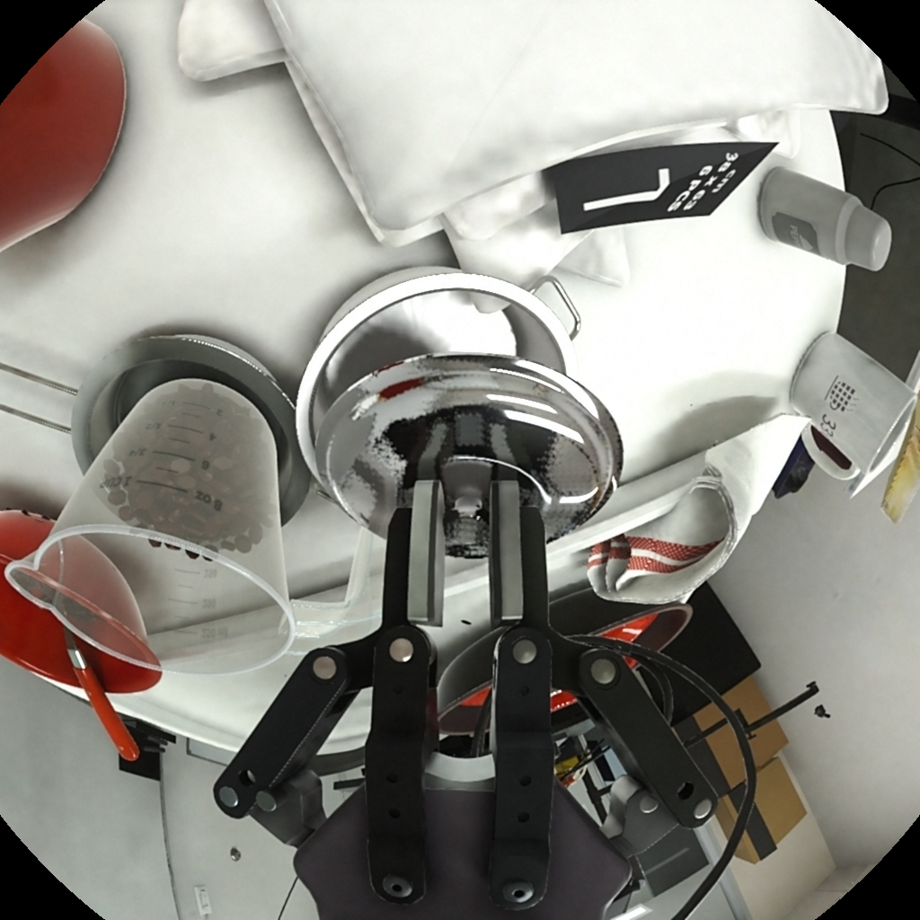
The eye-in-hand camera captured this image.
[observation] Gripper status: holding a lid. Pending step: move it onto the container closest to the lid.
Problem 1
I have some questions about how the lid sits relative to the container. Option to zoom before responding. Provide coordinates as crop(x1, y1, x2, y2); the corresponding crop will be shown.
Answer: crop(300, 140, 770, 610)
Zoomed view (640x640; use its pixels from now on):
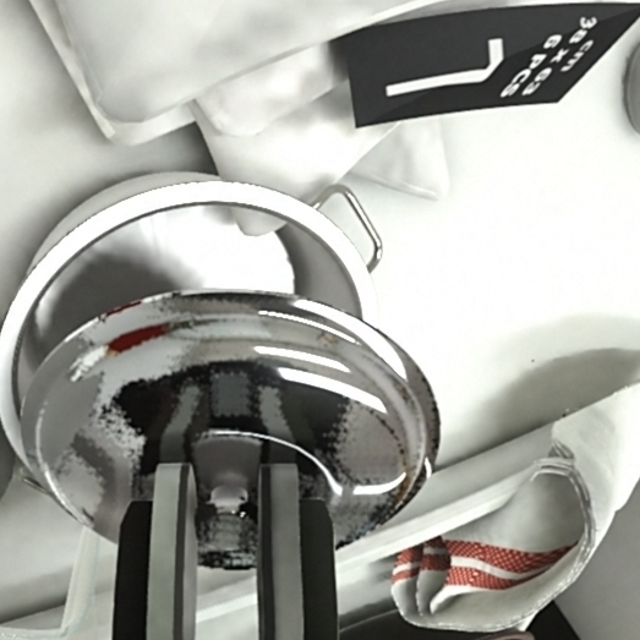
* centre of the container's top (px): (200, 382)
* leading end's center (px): (230, 464)
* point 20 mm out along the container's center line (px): (224, 433)
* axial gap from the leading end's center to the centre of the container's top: 20.8 mm
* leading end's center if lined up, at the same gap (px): (225, 435)
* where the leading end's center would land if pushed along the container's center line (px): (205, 409)
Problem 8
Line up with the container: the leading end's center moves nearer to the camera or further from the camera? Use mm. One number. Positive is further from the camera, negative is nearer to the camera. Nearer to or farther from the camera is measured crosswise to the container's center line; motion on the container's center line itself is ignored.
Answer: -9.0
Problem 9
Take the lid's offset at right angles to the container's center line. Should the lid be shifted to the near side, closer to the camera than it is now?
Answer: Yes
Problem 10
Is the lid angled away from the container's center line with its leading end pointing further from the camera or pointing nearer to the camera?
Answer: nearer
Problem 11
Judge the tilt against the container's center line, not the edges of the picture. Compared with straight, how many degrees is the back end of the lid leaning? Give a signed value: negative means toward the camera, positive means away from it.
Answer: +2.2°
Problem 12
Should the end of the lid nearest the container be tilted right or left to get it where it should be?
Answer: left
